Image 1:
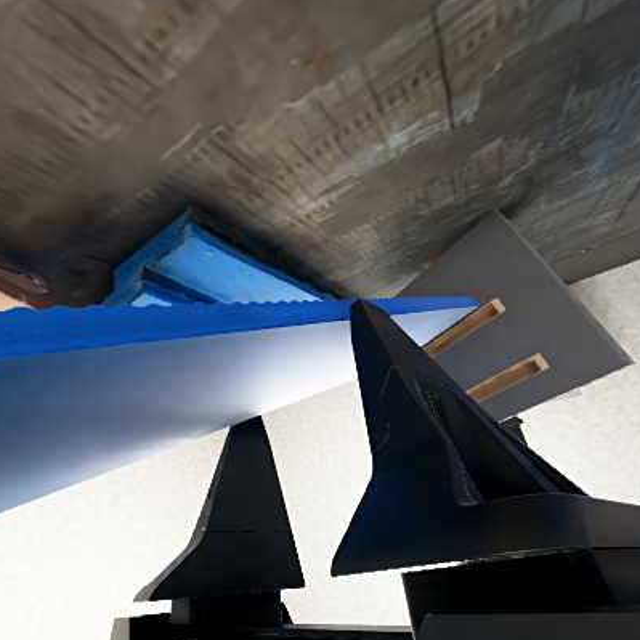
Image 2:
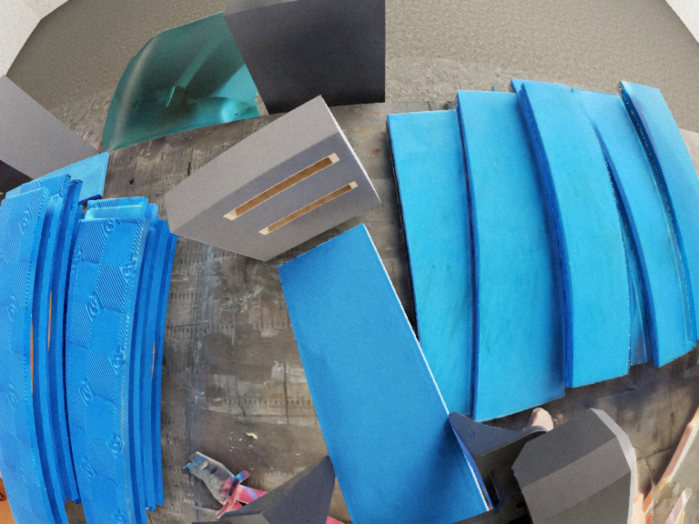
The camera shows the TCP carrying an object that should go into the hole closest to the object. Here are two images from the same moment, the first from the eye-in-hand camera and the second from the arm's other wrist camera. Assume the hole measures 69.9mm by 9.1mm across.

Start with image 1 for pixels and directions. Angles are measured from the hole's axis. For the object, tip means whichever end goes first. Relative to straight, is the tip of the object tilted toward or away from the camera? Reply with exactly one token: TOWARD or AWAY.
AWAY

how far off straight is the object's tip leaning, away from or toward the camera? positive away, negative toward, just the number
+7°

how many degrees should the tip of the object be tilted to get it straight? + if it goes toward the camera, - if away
+7°

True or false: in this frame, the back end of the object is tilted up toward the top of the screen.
False

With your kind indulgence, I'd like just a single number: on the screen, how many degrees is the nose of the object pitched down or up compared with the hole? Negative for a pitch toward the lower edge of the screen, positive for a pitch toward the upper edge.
+8°

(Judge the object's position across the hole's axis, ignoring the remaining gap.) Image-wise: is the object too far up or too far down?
Too far up
